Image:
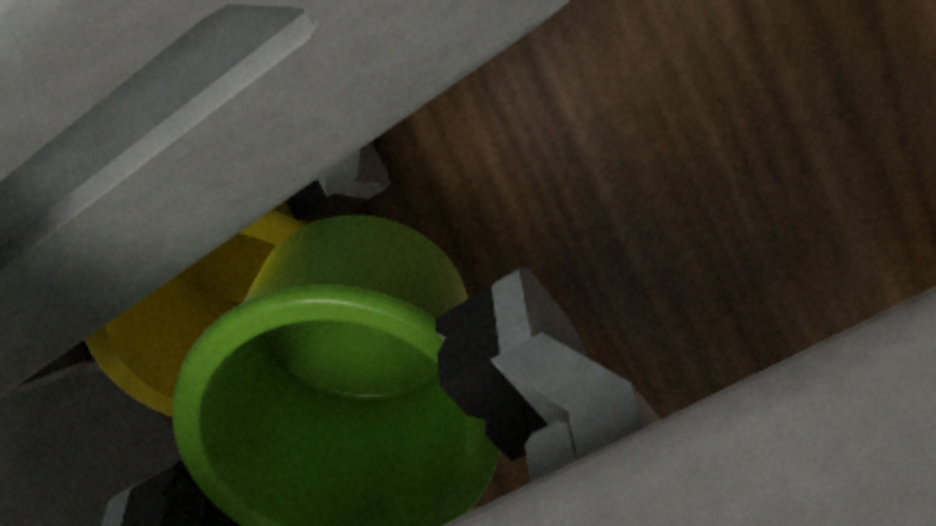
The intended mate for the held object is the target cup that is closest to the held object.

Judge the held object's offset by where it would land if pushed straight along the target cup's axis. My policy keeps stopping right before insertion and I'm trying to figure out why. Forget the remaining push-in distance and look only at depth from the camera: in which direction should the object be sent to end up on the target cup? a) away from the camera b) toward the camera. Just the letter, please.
a

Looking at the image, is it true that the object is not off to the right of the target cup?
No

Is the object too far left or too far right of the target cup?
right

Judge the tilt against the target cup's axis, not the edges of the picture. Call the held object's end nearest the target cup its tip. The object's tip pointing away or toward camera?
away

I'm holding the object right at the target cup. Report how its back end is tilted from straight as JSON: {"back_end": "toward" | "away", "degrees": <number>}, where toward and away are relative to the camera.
{"back_end": "toward", "degrees": 6}

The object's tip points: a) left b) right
b

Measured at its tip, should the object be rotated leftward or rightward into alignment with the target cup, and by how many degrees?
Leftward, 5°
